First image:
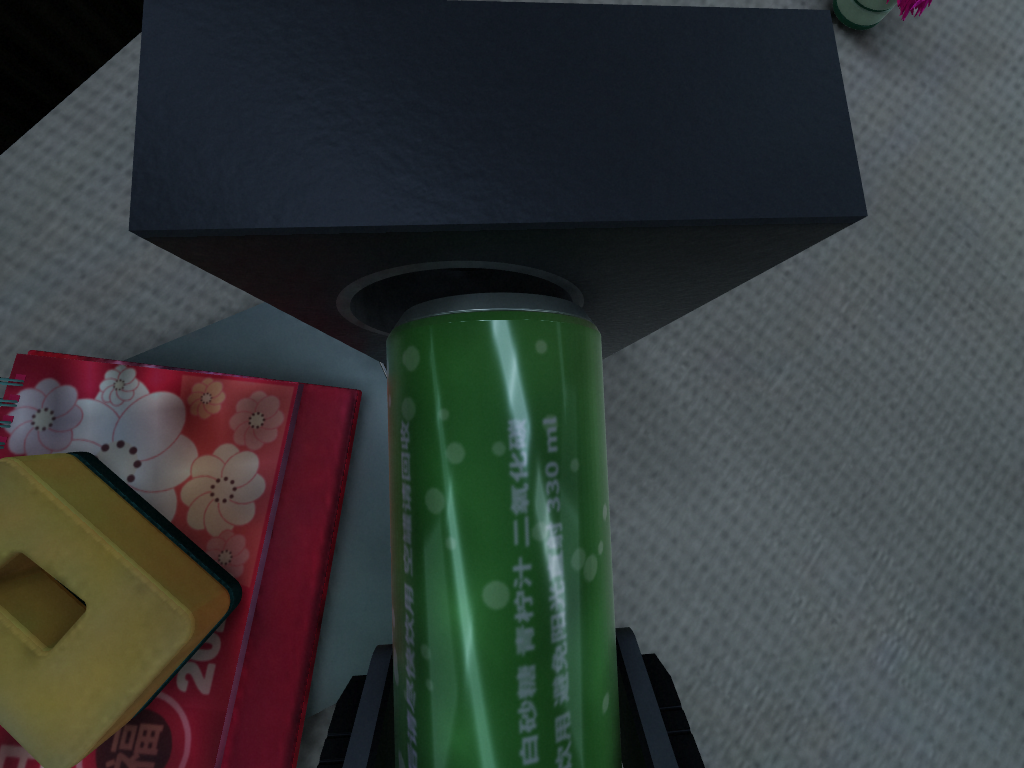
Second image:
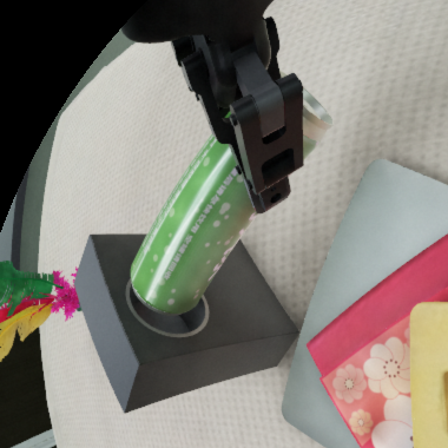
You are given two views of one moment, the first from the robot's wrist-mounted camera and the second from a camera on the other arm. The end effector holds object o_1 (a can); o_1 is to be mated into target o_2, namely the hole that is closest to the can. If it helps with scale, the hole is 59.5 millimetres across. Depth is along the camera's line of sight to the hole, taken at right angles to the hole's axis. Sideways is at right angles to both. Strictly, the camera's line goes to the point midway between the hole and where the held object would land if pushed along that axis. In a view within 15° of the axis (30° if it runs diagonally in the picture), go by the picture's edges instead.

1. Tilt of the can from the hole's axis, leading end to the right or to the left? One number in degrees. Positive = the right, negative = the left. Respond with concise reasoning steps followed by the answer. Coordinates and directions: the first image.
Leading end at x=494, y=318
50 mm back along its center line: x=501, y=503
If it were straight, that would be at x=505, y=506
The difference has a component of 3.4 px to the left
At about 3.8 px/mm, that's 3.4 / 3.8 = 0.9 mm
Its back end leans asin(0.9 / 50) = 1° that way, so its leading end points to the right
=> 1
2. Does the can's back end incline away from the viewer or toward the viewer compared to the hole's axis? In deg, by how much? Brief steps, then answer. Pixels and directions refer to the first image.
If it were straight, the can would be seen about 73° from end-on
It's seen about 76° from end-on
Its back end leans 76 - 73 = 3° away from the viewer, so its leading end points toward the viewer
=> 3° away
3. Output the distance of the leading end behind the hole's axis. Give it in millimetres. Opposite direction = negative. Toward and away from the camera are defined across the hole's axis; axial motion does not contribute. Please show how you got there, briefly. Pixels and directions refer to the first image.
The first image: leading end at x=494, y=318, hole at x=466, y=315
The second image: leading end at x=161, y=289, hole at x=168, y=300
Let g be the gap along the axis, d the offset away from the first image's camera, and s the offset to the right in the first image
s ≈ 7.8 mm
In the first image it looks 0.9 mm out along the axis: 0.95 g + 0.31 d - 0.01 s = 0.9
In the second image it looks -7.8 mm across the axis (right is positive): 0.76 d - 0.65 s = -7.8
Solving: g = 2.2 mm, d = -3.6 mm
=> -3.6
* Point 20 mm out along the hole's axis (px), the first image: x=469, y=385
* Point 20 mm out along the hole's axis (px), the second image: x=180, y=275
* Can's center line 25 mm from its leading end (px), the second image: x=178, y=258
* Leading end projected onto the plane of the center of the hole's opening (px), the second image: x=160, y=292
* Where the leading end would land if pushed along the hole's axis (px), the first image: x=494, y=310
